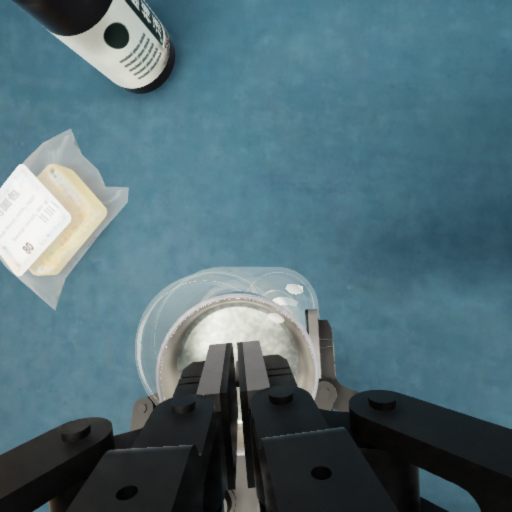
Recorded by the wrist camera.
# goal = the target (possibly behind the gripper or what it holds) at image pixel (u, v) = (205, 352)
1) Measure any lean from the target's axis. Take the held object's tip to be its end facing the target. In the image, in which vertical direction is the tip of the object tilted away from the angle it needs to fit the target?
Up
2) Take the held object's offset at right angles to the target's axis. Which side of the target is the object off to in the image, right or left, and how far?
Right, 15.7 mm
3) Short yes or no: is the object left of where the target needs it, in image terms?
No
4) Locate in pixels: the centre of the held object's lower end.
[238, 355]
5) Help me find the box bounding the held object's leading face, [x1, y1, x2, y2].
[173, 291, 302, 419]
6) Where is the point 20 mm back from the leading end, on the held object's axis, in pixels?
[237, 373]
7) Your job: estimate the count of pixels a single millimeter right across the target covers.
2.4
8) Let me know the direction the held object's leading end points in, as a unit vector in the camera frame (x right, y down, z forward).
[-0.03, -0.02, 1.00]
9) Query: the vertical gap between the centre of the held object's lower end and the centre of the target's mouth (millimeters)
8.2
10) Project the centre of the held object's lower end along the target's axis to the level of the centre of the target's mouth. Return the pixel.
[243, 350]
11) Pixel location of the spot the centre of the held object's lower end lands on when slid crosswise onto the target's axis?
[197, 356]
